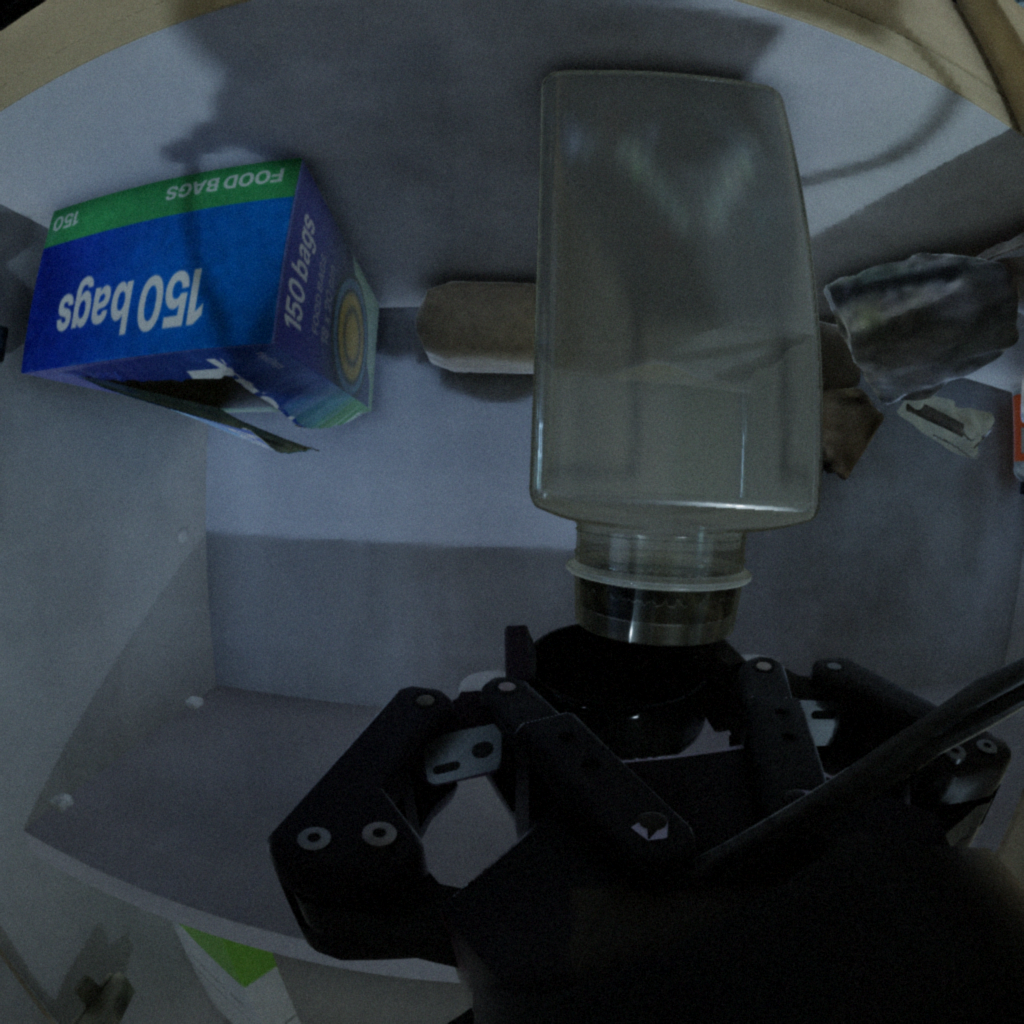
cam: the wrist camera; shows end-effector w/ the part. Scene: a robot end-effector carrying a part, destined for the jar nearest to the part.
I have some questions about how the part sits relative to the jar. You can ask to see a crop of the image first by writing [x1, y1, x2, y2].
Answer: [410, 410, 820, 820]
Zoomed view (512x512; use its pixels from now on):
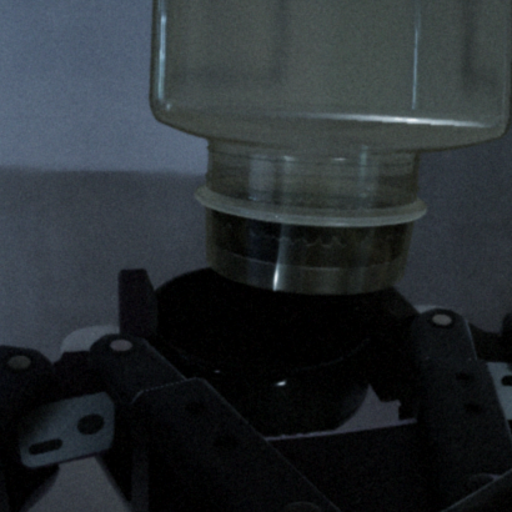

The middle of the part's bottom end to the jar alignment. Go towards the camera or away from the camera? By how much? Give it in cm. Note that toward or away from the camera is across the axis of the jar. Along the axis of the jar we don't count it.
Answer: Away, 1.11 cm

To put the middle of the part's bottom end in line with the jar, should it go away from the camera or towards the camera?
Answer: Away

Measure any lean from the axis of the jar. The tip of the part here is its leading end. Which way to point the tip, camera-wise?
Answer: Away from the camera.

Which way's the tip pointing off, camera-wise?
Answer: Toward the camera.

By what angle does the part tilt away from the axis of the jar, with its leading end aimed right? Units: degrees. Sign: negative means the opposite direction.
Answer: 0

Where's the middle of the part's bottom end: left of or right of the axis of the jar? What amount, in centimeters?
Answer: Left, 0.94 cm
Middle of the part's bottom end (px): [261, 309]
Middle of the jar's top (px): [305, 264]
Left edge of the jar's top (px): [206, 257]
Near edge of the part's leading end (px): [250, 373]
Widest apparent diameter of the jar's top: 198 px
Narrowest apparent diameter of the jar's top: 52 px
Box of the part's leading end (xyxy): [143, 262, 379, 374]
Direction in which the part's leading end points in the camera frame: [-0.01, -0.98, -0.20]
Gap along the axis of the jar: 0.86 cm
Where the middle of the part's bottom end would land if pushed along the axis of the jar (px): [264, 274]
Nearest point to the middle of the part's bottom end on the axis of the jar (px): [302, 298]
